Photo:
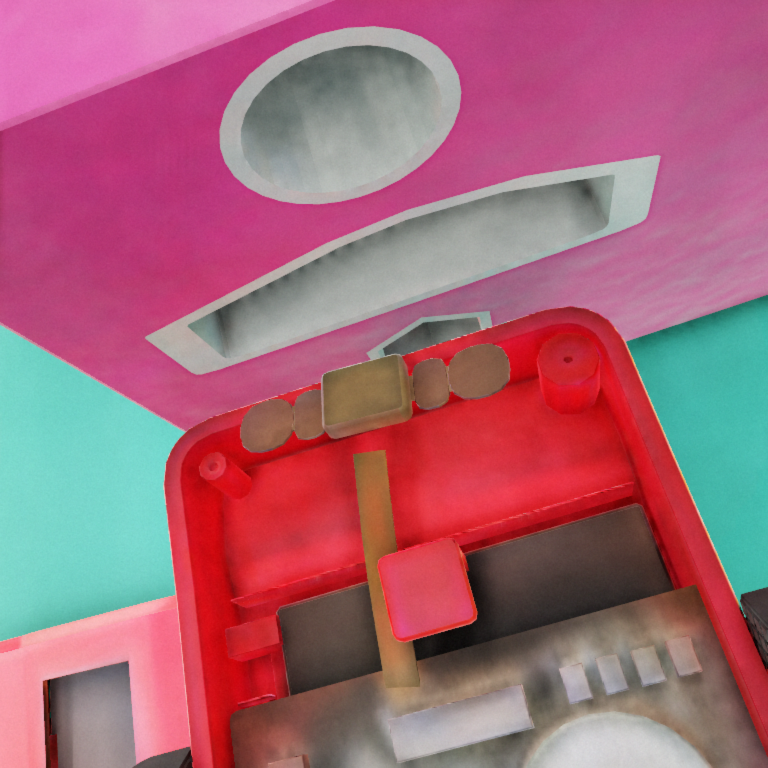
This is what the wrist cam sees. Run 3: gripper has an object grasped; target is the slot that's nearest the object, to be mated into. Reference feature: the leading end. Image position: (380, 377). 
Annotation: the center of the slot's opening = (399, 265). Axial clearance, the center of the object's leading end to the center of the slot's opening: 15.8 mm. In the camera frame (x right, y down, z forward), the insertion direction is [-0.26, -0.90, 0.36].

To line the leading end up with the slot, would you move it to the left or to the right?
right
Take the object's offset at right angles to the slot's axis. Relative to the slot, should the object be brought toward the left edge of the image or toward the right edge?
It should be brought toward the right edge.
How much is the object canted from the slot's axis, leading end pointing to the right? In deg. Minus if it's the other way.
+1
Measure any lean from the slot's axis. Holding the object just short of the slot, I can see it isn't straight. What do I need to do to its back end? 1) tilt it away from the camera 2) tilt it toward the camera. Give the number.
1
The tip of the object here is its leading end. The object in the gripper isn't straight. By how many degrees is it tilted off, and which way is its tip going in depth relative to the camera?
7°, tip away from the camera
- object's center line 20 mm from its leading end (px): (415, 514)
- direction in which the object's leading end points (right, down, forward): [-0.22, -0.86, 0.47]
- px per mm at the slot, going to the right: 7.0
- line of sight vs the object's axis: 62°
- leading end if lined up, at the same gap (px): (430, 362)
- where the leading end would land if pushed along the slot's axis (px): (352, 279)
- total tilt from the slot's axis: 7°
